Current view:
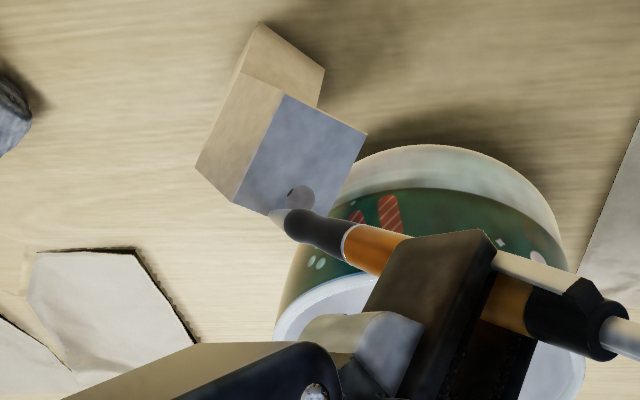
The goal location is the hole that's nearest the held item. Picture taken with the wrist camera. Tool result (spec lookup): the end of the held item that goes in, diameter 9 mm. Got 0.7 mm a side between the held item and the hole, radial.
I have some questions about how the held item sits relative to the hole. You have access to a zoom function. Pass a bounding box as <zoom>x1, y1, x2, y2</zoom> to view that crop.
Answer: <zoom>170, 150, 320, 300</zoom>
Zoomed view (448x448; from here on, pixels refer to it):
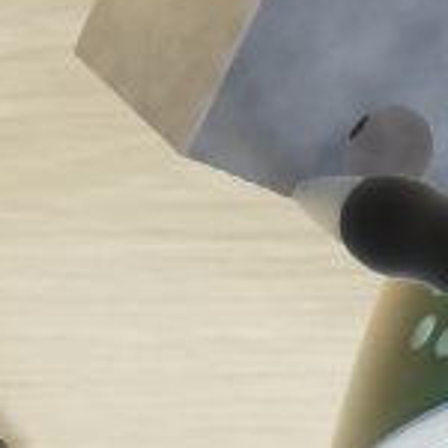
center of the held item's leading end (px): (303, 193)
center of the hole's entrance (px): (389, 151)
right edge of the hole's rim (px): (433, 144)
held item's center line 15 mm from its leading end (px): (367, 215)
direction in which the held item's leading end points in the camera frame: [-0.49, -0.13, 0.86]
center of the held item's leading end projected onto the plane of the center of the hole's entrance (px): (298, 189)

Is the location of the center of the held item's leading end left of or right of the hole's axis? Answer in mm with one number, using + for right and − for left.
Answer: -11

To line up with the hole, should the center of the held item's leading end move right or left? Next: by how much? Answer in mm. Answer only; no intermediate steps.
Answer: 11 mm right

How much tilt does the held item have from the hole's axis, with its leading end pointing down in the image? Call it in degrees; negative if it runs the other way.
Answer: 9

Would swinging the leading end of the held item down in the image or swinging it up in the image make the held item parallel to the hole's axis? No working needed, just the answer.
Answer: up

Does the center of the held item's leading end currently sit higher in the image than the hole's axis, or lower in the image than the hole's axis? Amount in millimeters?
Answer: 3 mm lower

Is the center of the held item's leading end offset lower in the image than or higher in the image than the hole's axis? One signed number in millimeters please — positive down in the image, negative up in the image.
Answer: 3
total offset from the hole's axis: 11 mm
